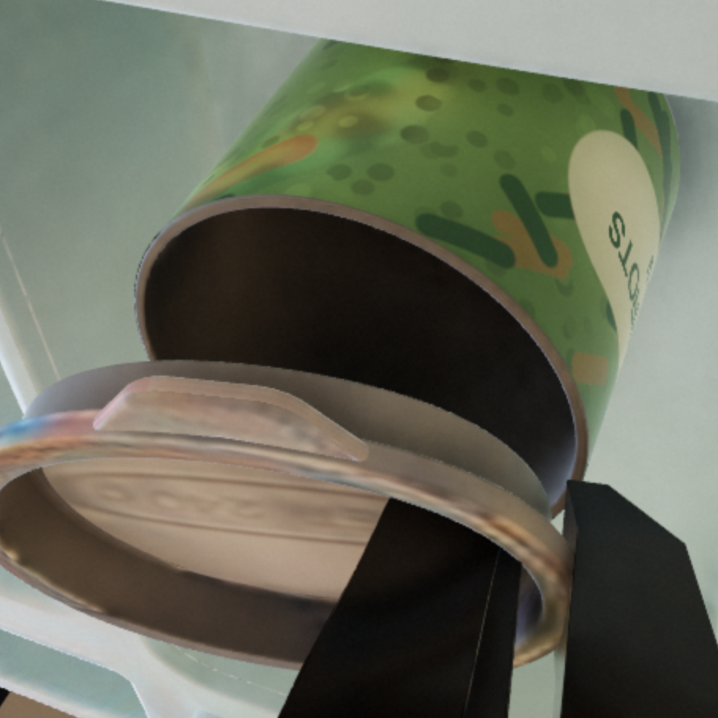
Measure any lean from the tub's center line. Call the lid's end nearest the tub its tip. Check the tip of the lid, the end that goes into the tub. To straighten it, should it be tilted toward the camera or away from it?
Away from it

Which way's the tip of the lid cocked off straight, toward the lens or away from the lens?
Toward

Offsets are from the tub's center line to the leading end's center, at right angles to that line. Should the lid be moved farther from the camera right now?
Yes

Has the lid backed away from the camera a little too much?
No

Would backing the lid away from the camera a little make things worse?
No

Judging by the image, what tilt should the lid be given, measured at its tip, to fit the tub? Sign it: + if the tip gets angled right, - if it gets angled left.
16°

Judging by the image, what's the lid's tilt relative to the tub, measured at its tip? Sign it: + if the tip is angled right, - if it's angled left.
-16°
